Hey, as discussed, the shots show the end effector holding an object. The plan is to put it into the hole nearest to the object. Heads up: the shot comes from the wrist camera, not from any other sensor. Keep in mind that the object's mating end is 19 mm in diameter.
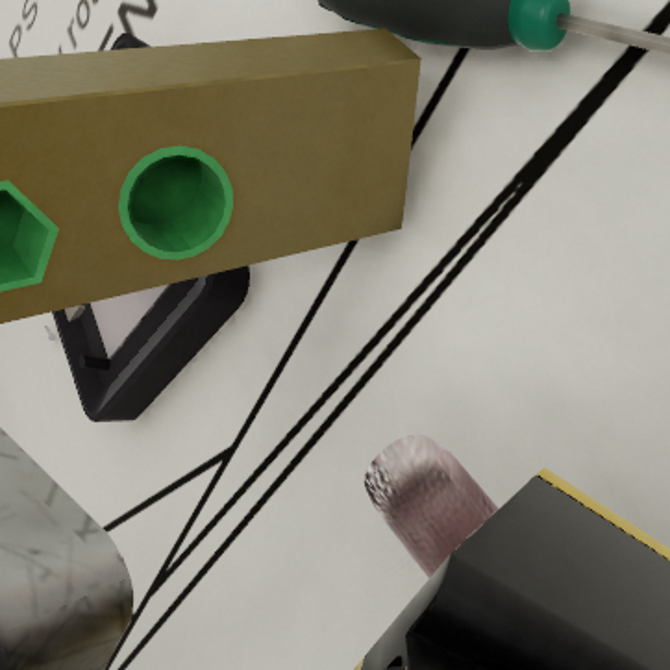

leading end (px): [391, 456]
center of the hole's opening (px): [178, 206]
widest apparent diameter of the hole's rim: 99 px
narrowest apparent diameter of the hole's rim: 94 px
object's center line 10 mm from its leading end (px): [421, 492]
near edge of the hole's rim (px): [145, 167]
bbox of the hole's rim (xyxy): [127, 155, 225, 252]
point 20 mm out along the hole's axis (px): [218, 252]
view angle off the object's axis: 66 degrees
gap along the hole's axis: 91.9 mm
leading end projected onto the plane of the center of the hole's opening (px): [179, 206]
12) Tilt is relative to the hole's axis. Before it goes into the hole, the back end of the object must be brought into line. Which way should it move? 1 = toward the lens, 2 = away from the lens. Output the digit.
1
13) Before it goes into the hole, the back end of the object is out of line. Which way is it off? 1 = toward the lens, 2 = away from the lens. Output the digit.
2
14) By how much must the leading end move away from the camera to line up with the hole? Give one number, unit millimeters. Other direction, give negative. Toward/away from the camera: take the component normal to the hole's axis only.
-0.2
